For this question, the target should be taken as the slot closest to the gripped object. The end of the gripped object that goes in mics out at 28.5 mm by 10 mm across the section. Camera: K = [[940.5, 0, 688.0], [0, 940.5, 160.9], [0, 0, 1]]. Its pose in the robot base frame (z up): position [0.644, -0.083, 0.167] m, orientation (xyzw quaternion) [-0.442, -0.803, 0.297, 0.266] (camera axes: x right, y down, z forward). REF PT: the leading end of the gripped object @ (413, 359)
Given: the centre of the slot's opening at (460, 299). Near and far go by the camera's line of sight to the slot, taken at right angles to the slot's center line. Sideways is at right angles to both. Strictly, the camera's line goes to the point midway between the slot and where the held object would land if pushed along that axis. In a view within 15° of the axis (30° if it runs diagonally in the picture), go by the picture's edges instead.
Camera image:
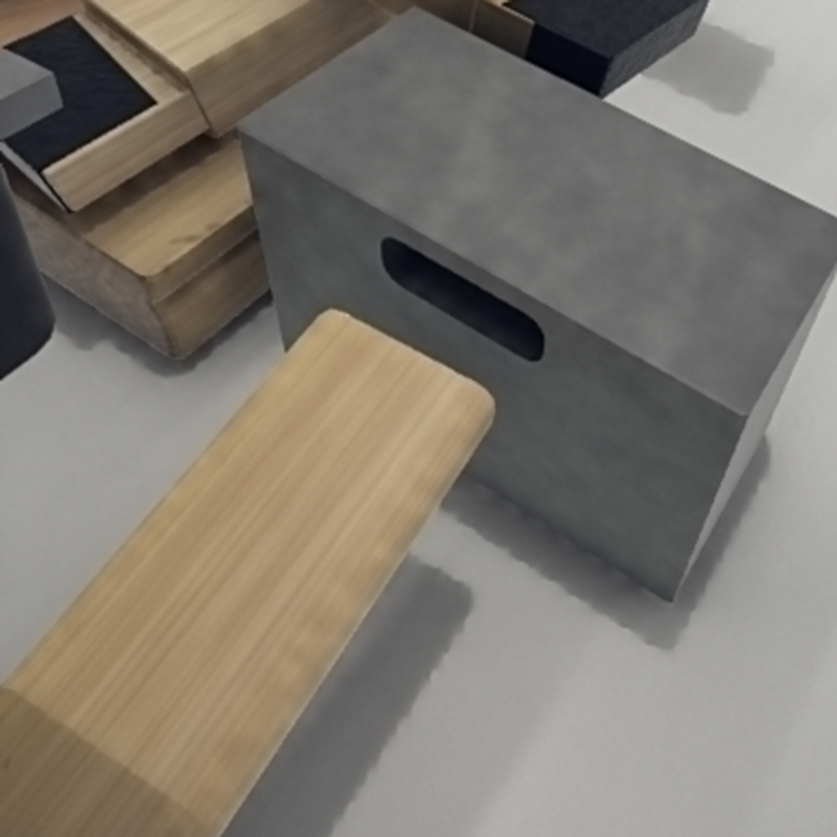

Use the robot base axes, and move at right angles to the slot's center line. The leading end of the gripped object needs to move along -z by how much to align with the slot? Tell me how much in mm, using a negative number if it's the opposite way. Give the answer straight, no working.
-2
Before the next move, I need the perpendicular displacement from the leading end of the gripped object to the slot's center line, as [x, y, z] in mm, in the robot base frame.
[0.0, -0.3, 1.7]
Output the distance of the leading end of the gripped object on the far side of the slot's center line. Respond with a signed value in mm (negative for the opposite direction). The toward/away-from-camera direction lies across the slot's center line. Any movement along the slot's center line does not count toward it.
1
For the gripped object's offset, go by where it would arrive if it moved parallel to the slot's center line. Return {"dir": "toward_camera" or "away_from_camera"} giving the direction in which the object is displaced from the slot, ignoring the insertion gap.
{"dir": "away_from_camera"}
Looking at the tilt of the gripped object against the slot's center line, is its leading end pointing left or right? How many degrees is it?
Left, 7°
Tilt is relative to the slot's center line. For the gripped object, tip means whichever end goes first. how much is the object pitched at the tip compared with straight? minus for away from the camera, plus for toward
+6°
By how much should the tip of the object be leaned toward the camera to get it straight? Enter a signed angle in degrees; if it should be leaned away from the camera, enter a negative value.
-6°
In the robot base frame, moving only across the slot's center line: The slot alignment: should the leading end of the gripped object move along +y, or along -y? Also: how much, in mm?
0 mm
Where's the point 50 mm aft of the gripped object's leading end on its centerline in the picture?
(133, 727)
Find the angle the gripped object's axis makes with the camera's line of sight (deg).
72°
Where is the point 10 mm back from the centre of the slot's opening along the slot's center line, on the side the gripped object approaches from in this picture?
(415, 346)
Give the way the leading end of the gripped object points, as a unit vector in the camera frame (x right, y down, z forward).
[0.43, -0.67, 0.60]
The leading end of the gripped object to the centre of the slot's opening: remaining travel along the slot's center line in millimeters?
11 mm
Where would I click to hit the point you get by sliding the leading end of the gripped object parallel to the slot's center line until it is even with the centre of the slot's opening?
(462, 307)
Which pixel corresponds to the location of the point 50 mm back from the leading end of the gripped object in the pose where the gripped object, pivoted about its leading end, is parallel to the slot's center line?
(90, 695)
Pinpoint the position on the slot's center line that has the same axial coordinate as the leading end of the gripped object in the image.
(410, 351)
